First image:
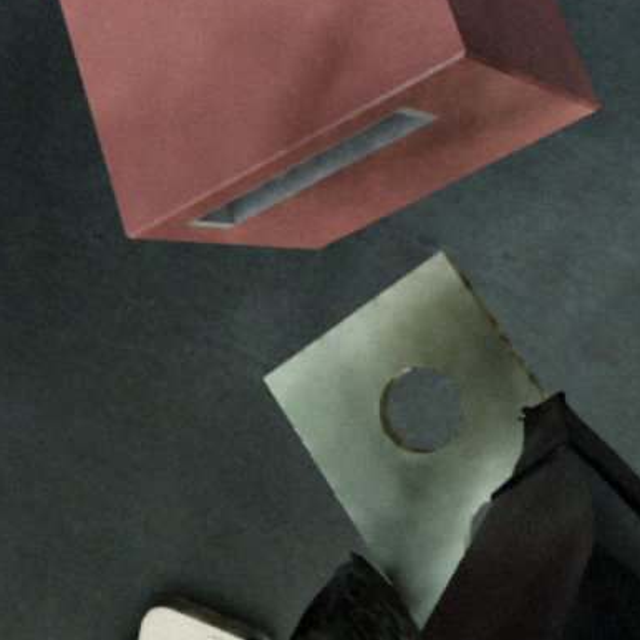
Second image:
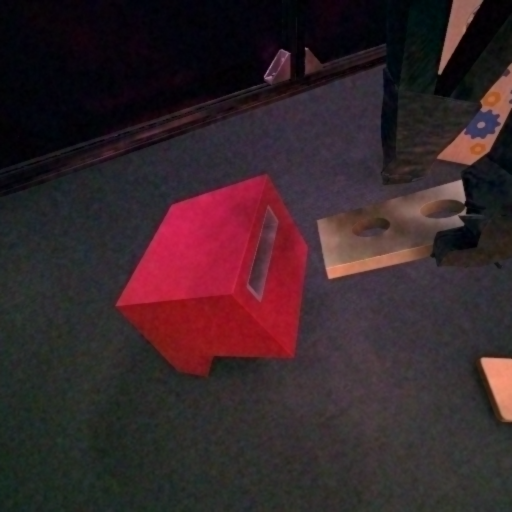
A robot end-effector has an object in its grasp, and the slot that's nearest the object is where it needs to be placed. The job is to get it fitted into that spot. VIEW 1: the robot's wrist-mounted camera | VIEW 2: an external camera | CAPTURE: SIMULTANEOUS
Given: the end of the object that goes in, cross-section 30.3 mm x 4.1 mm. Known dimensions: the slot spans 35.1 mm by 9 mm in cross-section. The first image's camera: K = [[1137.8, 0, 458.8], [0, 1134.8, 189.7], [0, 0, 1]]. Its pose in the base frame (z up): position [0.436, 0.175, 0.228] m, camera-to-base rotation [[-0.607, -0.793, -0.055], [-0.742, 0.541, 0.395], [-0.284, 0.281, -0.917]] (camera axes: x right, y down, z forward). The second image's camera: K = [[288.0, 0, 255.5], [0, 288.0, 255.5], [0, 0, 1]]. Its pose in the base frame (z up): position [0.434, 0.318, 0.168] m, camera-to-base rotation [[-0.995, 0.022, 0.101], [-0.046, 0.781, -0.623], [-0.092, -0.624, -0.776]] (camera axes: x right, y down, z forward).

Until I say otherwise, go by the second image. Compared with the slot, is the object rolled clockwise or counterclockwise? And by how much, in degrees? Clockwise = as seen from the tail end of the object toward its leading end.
clockwise, 14°

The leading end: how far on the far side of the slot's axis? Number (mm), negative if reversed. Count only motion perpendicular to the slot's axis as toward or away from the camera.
0.4

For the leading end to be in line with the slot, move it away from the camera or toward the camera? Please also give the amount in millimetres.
toward, 0.4 mm

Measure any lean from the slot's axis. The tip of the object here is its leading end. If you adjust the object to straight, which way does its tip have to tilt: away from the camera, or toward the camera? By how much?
Away from the camera, 14 degrees

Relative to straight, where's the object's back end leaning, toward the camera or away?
It's leaning away from the camera.

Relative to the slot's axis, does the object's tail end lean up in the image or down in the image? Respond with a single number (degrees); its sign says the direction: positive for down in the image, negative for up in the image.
-4

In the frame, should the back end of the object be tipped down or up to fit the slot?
down

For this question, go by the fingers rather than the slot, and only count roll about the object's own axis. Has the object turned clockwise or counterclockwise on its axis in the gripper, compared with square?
clockwise
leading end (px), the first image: [355, 314]
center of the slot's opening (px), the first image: [310, 171]
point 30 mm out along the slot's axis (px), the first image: [378, 377]
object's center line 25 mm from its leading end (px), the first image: [458, 471]
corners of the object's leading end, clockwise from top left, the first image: [261, 377], [441, 248], [447, 250], [273, 376]
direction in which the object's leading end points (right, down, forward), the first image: [-0.56, -0.80, 0.22]
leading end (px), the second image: [321, 246]
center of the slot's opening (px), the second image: [264, 249]
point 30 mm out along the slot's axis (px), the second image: [349, 234]
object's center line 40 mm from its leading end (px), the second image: [459, 211]
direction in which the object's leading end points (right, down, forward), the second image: [-0.93, 0.24, 0.26]
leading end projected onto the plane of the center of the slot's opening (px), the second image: [266, 255]
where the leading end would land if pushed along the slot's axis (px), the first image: [309, 177]

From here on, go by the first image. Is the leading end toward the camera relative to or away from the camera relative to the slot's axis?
away

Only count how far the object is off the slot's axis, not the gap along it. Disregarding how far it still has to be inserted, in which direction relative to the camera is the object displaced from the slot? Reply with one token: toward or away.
away
